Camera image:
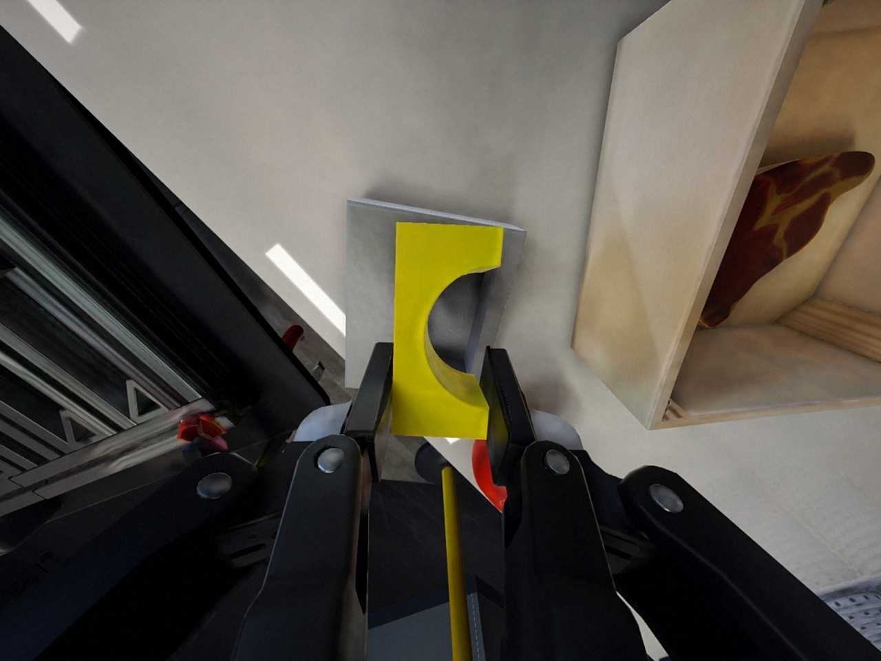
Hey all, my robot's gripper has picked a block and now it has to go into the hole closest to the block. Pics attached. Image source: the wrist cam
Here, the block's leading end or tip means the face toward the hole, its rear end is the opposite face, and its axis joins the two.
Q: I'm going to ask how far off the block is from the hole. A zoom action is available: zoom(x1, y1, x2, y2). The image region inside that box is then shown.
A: zoom(310, 130, 610, 430)
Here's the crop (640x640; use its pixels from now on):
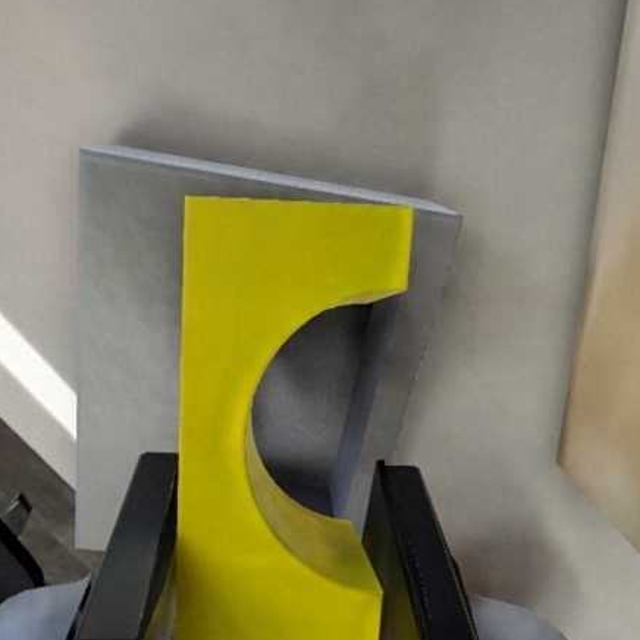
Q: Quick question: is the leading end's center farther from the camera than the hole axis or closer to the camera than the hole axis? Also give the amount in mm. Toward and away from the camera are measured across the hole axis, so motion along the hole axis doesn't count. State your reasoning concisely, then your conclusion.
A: Leading end at (282,411), hole at (301,409)
Gap along the axis ≈ 13.2 mm
Pushed straight in, it lands at (279,383)
Its miss has a component of 29.5 px closer to the camera
Scale that way ≈ 4.36 px/mm
Offset = 29.5 / 4.36 = 6.8 mm
=> closer, 6.8 mm
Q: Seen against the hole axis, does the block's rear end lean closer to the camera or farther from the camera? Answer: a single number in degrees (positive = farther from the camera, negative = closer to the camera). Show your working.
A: Leading end at (282,411)
30 mm back along its center line: (285,440)
If it were straight, that would be at (292,504)
The difference has a component of 58.9 px closer to the camera
At about 6.17 px/mm, that's 58.9 / 6.17 = 9.5 mm
Its rear end leans asin(9.5 / 30) = 18° that way, so its leading end points farther from the camera
=> -18
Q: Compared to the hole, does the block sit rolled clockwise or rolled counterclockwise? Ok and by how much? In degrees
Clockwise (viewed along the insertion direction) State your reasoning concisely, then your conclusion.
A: Across its leading end, its midline runs from (205,407) to (358,415)
Matched to the hole, that would run from (206,399) to (357,423)
So it's rolled about 6° counterclockwise
=> counterclockwise, 6°
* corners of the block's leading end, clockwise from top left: (211,238), (370,246), (347,569), (201,562)
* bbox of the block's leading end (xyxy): [201, 238, 370, 569]
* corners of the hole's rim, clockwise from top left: (252,250), (406,275), (338,533), (214,520)
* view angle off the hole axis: 26°
